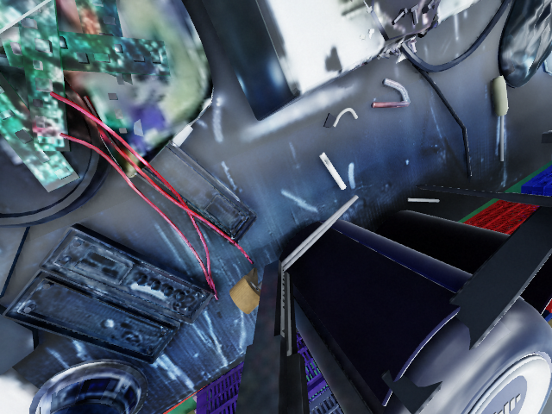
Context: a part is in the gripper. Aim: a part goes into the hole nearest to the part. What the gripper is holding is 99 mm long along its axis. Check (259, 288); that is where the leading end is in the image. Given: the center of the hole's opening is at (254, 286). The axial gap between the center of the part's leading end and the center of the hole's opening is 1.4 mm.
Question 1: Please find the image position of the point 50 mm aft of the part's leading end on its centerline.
(309, 241)
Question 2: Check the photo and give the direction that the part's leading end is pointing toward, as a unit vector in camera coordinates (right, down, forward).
[-0.73, 0.69, -0.02]
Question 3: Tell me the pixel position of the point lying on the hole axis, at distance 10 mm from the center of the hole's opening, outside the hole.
(264, 276)
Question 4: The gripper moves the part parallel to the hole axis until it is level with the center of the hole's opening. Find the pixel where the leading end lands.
(258, 289)
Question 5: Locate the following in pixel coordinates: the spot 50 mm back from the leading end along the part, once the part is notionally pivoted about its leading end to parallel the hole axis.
(308, 240)
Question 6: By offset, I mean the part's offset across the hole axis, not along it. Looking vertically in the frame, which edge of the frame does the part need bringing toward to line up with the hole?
The top edge
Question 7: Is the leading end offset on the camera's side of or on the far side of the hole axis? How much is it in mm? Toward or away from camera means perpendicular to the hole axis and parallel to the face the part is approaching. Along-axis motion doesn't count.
Unclear from this view: somewhere between 3.0 mm to the camera's side and 10.0 mm to the far side. I'd look again from closer, or from another side.
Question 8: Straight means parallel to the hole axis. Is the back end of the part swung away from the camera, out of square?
No
